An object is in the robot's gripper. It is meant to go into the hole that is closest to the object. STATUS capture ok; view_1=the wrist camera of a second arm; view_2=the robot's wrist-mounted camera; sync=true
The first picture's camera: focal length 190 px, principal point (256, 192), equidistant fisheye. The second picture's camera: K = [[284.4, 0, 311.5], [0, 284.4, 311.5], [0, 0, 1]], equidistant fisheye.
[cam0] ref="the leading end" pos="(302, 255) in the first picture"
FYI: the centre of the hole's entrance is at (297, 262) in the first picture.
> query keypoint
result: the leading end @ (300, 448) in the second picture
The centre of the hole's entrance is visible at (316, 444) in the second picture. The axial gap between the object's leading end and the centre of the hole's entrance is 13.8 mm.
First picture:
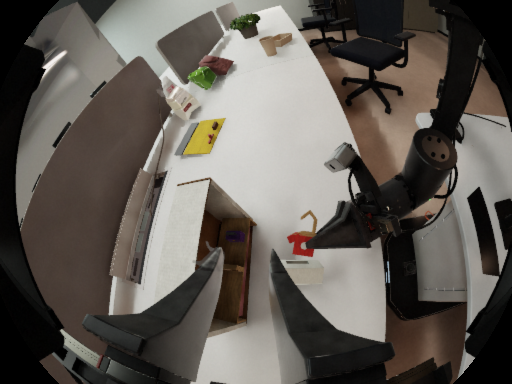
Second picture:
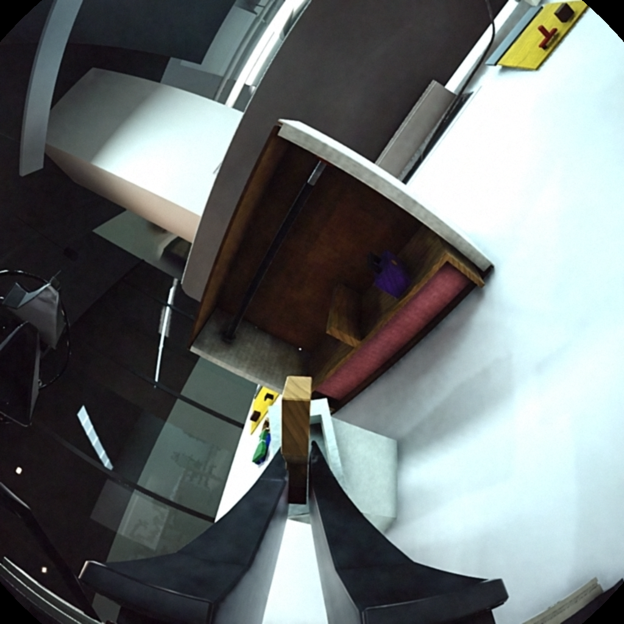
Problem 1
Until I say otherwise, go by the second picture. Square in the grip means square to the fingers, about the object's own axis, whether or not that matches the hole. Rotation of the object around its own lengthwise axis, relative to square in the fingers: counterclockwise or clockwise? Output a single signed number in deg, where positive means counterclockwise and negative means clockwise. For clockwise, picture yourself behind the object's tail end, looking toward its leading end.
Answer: -1
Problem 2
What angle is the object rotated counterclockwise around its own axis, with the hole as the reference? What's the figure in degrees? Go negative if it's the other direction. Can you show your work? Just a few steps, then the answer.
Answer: Across its leading end, its midline runs from (292, 447) to (308, 448)
Matched to the hole, that would run from (292, 449) to (308, 446)
So it's rolled about 12° clockwise
Answer: -12
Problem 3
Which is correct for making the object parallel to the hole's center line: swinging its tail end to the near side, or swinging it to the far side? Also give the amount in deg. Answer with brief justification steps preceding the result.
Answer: If it were straight, the object would be seen about 16° from end-on
It's seen about 11° from end-on
Its tail end leans 16 - 11 = 5° to the near side, so its leading end points to the far side
Answer: far side, 5°
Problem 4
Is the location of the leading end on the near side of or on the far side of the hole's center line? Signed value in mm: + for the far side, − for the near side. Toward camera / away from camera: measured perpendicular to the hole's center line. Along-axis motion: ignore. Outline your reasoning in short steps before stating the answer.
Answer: The second picture: leading end at (300, 448), hole at (316, 444)
The first picture: leading end at (302, 255), hole at (297, 262)
Let g be the gap along the axis, d the offset away from the second picture's camera, and s the offset to the right in the second picture
s ≈ -7.2 mm
In the second picture it looks -1.8 mm out along the axis: 0.28 g + 0.96 d + 0.09 s = -1.8
In the first picture it looks 10.5 mm out along the axis: 0.94 g - 0.03 d + 0.35 s = 10.5
Solving: g = 13.7 mm, d = -5.2 mm
Answer: -5.2
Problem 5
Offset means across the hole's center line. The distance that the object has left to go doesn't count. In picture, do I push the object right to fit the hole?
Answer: Yes
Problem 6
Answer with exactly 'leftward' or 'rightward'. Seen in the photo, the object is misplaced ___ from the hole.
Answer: leftward
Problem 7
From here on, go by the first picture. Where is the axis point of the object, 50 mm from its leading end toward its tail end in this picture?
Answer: (308, 219)
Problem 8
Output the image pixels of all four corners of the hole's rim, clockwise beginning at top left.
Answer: (285, 260), (307, 261), (309, 263), (286, 263)
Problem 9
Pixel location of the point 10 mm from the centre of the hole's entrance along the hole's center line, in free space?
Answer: (298, 255)
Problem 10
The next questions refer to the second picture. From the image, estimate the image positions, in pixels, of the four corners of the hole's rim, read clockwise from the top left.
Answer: (300, 417), (321, 414), (333, 473), (310, 477)
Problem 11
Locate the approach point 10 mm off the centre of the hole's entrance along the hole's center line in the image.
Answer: (316, 438)
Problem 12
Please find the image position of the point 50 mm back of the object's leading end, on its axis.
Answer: (297, 414)
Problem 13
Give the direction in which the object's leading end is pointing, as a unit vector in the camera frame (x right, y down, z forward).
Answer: [-0.02, 0.62, 0.79]
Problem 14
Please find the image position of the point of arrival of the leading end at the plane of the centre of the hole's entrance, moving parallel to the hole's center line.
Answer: (301, 455)
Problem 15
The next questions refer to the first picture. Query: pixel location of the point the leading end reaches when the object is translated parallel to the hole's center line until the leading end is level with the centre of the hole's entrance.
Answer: (301, 264)
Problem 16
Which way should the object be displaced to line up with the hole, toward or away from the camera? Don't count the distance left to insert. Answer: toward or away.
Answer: away
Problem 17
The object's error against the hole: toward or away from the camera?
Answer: Toward
